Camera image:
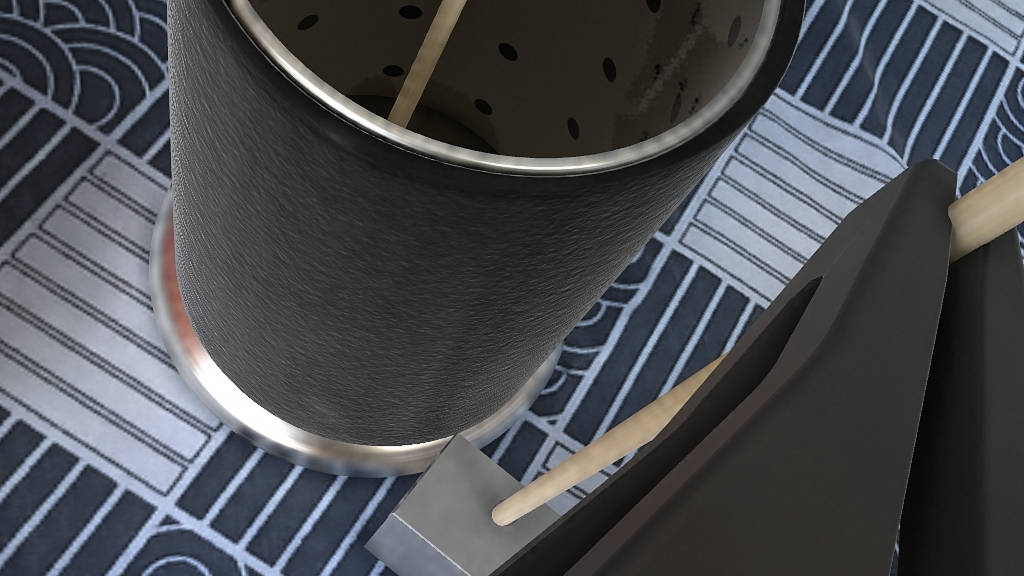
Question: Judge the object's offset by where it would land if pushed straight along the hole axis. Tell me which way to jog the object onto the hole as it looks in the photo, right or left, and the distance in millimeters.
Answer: Right, 1.7 millimeters
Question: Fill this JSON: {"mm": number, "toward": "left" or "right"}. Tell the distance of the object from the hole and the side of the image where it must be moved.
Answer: {"mm": 1.7, "toward": "right"}
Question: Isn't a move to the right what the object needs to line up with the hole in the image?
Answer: Yes
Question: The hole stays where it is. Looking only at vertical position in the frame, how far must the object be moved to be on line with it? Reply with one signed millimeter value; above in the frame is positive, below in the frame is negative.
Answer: +1.2 mm
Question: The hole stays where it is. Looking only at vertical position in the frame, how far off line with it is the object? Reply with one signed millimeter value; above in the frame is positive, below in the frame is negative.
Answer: -1.2 mm
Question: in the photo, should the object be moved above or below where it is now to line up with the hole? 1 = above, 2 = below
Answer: 1
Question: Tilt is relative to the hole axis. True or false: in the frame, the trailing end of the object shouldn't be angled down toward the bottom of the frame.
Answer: True
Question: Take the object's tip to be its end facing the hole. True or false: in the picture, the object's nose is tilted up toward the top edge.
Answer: True
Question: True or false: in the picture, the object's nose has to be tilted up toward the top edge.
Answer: False
